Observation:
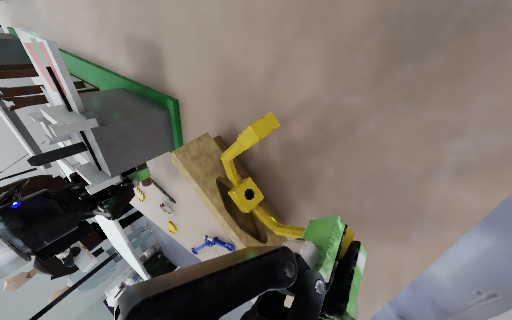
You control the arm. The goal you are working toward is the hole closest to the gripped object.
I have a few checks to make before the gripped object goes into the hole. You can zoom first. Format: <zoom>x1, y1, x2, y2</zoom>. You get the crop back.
<zoom>170, 110, 340, 280</zoom>
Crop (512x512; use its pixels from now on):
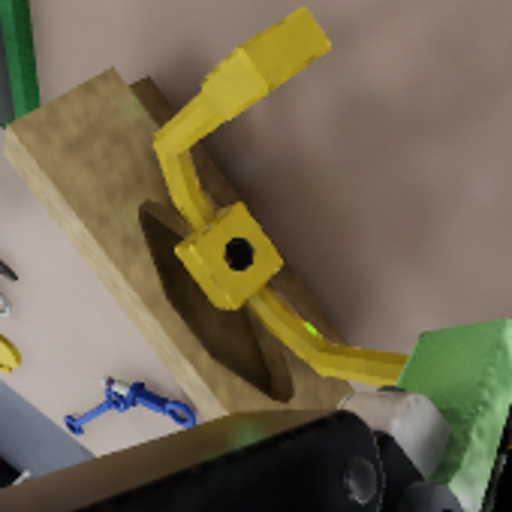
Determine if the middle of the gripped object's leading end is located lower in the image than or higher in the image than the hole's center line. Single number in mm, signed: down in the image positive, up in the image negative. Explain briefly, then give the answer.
Leading end at (220,257), hole at (217,302)
Gap along the axis ≈ 1.0 mm
Pushed straight in, it lands at (219,257)
Its miss has a component of 43.7 px up in the image
Scale that way ≈ 2.97 px/mm
Offset = 43.7 / 2.97 = 14.7 mm
=> -14.7
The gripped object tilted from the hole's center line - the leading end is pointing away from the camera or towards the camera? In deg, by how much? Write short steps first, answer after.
Leading end at (220,257)
50 mm back along its center line: (292,245)
If it were straight, that would be at (289,239)
The difference has a component of 2.4 px away from the camera
At about 3.24 px/mm, that's 2.4 / 3.24 = 0.7 mm
Its tail end leans asin(0.7 / 50) = 1° that way, so its leading end points towards the camera
=> 1° towards
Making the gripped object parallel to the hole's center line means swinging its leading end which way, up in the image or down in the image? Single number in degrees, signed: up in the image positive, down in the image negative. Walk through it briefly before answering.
Leading end at (220,257)
50 mm back along its center line: (292,245)
If it were straight, that would be at (289,239)
The difference has a component of 6.4 px down in the image
At about 3.79 px/mm, that's 6.4 / 3.79 = 1.7 mm
Its tail end leans asin(1.7 / 50) = 2° that way, so its leading end points up in the image
=> -2
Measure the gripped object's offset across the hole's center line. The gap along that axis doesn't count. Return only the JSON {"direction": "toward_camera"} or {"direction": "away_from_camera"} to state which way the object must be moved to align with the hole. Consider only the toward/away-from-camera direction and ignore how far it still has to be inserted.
{"direction": "toward_camera"}
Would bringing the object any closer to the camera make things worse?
No
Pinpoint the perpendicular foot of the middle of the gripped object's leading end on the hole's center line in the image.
(218,302)
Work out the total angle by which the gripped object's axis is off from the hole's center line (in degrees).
2
